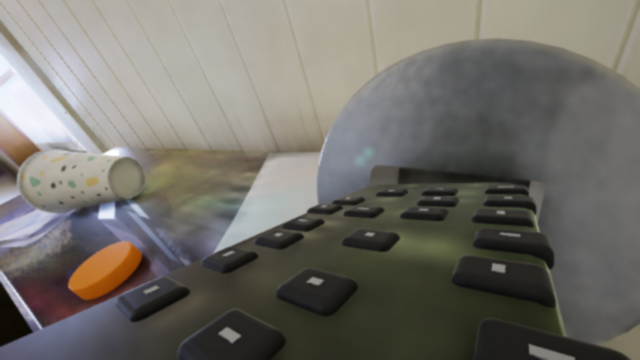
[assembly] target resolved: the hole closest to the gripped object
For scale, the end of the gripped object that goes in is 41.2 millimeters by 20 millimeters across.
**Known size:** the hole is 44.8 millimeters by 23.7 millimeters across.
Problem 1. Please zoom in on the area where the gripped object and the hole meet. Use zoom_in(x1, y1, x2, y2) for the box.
zoom_in(280, 10, 630, 360)
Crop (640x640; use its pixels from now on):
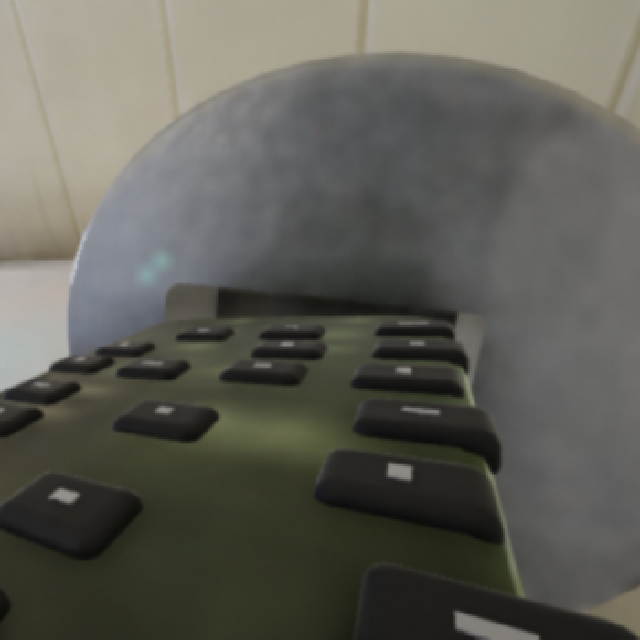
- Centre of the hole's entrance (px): (290, 365)
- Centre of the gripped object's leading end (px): (286, 369)
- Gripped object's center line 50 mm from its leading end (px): (124, 561)
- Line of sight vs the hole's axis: 20 deg
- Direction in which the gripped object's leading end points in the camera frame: [0.60, -0.18, 0.78]
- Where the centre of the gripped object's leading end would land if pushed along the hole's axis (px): (289, 365)
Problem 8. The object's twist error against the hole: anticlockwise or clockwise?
The twist error is anticlockwise.
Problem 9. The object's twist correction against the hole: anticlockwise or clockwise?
The twist correction is clockwise.
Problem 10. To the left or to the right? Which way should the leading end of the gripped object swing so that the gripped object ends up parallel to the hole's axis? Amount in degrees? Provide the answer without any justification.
Left, 1 deg
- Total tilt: 1 deg
